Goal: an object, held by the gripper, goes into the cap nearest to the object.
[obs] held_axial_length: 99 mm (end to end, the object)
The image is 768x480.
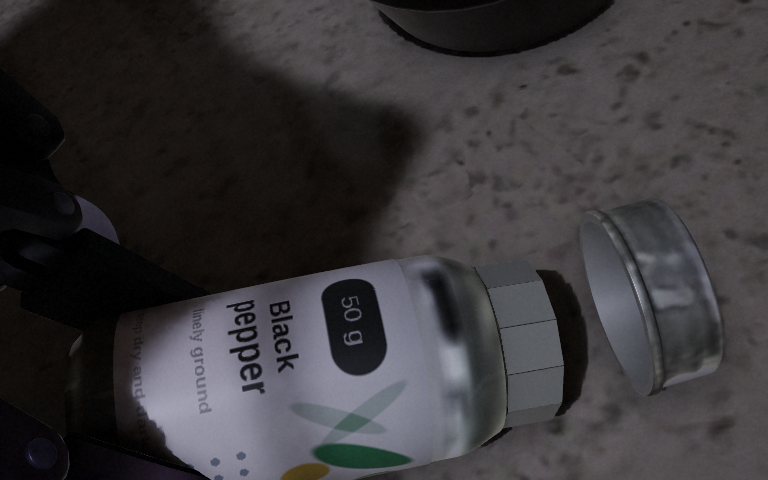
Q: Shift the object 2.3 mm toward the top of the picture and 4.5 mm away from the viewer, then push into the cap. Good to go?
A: Not yet. That move goes the wrong way. Tilt the object's tail end 6.3 deg toward the bottom of the picture and 9.8 deg away from the viewer, pivoting on its leading end. Move the object 2.3 mm toward the top of the picture and 4.5 mm toward the viewer. Then push it straight in.
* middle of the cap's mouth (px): x=614, y=302
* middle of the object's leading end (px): x=532, y=337
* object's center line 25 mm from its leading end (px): x=425, y=355
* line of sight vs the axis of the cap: 76.1 deg
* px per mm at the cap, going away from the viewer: 1.1
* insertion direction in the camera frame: [0.96, -0.28, -0.01]
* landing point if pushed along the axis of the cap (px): x=613, y=314
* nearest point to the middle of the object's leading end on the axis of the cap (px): x=531, y=326
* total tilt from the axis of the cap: 11.7 deg
